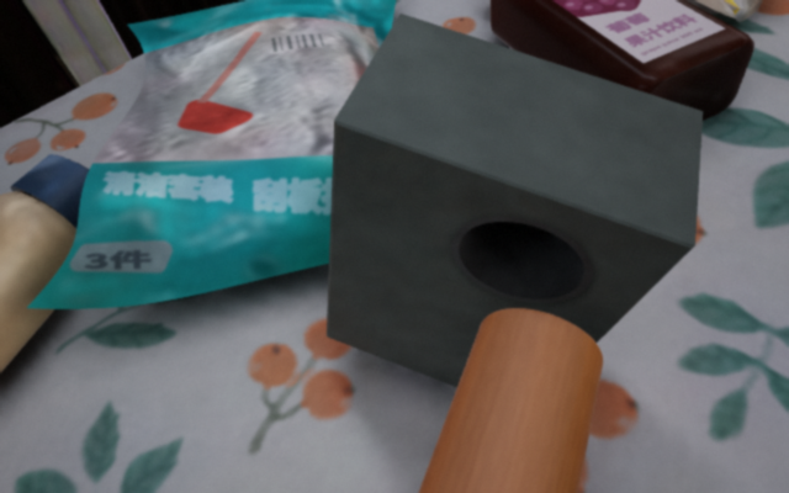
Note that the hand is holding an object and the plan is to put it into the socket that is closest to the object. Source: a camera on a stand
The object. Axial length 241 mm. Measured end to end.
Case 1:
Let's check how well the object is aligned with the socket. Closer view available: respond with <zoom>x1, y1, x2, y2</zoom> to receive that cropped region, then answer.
<zoom>340, 93, 740, 493</zoom>
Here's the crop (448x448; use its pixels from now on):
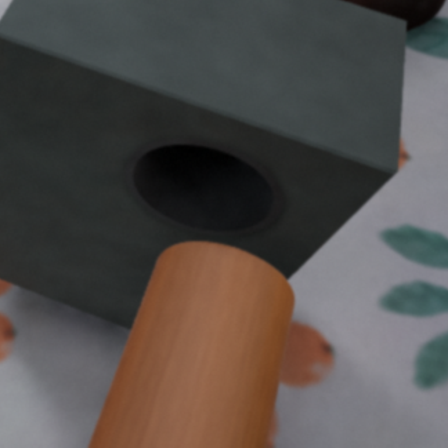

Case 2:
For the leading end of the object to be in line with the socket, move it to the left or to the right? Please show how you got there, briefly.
Leading end at (224, 279), socket at (200, 190)
Gap along the axis ≈ 15.4 mm
Pushed straight in, it lands at (239, 215)
Its miss has a component of 43.2 px to the right
Scale that way ≈ 5.04 px/mm
Offset = 43.2 / 5.04 = 8.6 mm
Final answer: Left

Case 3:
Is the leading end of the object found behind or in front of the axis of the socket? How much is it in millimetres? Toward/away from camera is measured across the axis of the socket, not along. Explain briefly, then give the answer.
Leading end at (224, 279), socket at (200, 190)
Gap along the axis ≈ 15.4 mm
Pushed straight in, it lands at (239, 215)
Its miss has a component of 15.1 px away from the viewer
Scale that way ≈ 2.83 px/mm
Offset = 15.1 / 2.83 = 5.3 mm
Final answer: Behind, 5.3 mm

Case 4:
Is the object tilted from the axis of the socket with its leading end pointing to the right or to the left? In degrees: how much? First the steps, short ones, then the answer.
Leading end at (224, 279)
30 mm back along its center line: (182, 429)
If it were straight, that would be at (189, 432)
The difference has a component of 8.0 px to the left
At about 6.27 px/mm, that's 8.0 / 6.27 = 1.3 mm
Its back end leans asin(1.3 / 30) = 2° that way, so its leading end points to the right
Final answer: Right, 2°
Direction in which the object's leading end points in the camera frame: [0.38, -0.74, 0.55]
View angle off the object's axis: 60°
